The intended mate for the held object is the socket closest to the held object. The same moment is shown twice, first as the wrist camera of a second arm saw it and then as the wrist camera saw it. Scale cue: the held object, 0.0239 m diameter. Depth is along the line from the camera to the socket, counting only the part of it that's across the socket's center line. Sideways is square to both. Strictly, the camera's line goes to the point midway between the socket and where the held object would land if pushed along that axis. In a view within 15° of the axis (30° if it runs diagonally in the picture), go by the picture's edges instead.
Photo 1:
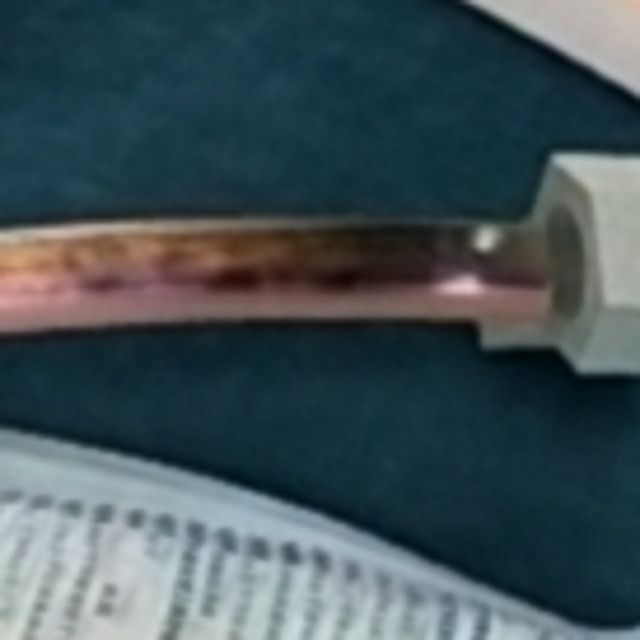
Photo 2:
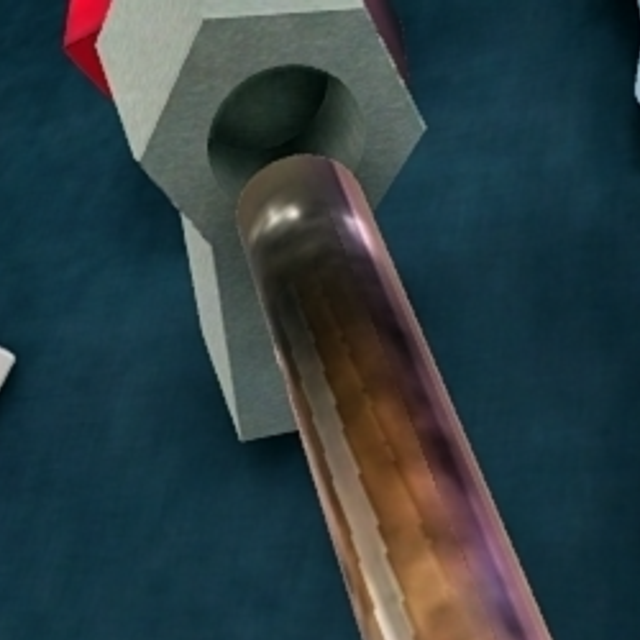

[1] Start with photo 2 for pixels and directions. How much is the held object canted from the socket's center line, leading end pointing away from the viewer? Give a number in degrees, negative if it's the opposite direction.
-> 0

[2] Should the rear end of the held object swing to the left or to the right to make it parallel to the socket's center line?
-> Right

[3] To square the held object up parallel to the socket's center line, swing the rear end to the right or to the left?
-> Right

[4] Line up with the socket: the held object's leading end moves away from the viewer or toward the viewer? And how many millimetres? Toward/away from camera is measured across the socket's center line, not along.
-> 11.0 mm toward

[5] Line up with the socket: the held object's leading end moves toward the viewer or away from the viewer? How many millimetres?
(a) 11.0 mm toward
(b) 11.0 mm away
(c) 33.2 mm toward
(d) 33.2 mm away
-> a
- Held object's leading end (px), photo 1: (540, 273)
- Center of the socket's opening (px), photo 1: (564, 262)
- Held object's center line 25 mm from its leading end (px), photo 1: (433, 269)
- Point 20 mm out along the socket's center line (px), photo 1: (477, 262)
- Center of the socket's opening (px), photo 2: (288, 145)
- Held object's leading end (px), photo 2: (299, 208)
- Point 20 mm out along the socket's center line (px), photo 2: (322, 212)
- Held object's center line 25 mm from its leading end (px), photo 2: (332, 299)
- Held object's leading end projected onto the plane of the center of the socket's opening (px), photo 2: (296, 201)
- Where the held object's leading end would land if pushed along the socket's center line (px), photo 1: (549, 273)

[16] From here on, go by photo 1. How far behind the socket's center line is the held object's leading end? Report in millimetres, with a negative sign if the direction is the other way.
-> 11.2

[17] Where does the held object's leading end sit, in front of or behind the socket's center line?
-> Behind
